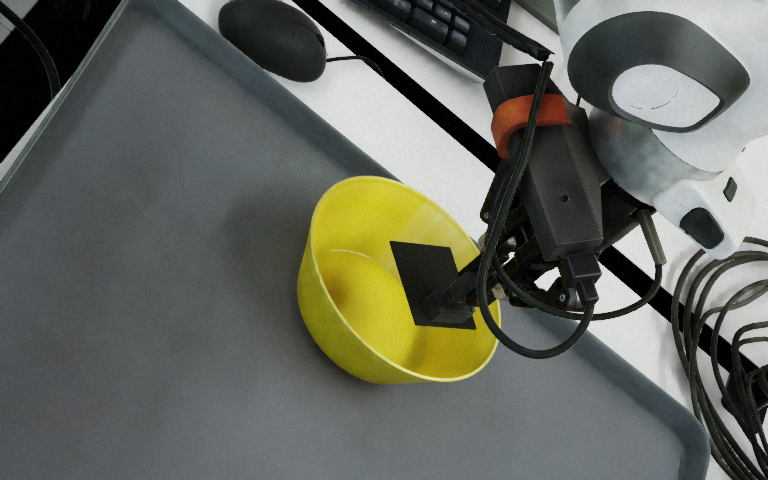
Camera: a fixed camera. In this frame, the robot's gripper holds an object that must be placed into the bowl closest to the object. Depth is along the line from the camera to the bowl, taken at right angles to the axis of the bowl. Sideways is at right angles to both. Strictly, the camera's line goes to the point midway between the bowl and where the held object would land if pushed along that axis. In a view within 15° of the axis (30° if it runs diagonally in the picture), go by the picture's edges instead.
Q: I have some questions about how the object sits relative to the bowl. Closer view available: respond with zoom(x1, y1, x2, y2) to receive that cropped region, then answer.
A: zoom(260, 70, 670, 480)
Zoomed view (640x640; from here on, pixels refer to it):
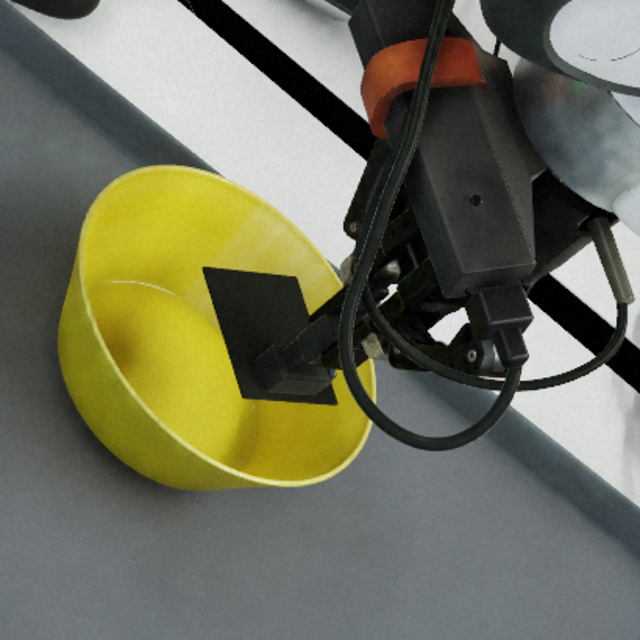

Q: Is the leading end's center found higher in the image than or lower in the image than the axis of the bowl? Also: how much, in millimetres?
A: 17.5 mm lower

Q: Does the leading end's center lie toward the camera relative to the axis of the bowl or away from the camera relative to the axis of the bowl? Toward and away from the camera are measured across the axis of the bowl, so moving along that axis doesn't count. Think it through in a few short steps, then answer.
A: Leading end at [268, 337], bowl at [231, 320]
Gap along the axis ≈ 9.1 mm
Pushed straight in, it lands at [257, 346]
Its miss has a component of 3.3 px away from the camera
Scale that way ≈ 1.32 px/mm
Offset = 3.3 / 1.32 = 2.5 mm
Answer: Away

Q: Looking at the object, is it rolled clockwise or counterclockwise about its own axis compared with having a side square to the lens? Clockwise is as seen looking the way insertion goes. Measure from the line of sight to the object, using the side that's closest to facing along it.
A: Clockwise
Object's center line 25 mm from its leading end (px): [301, 311]
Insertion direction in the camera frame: [-0.59, 0.50, 0.64]
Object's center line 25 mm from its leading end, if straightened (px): [300, 311]
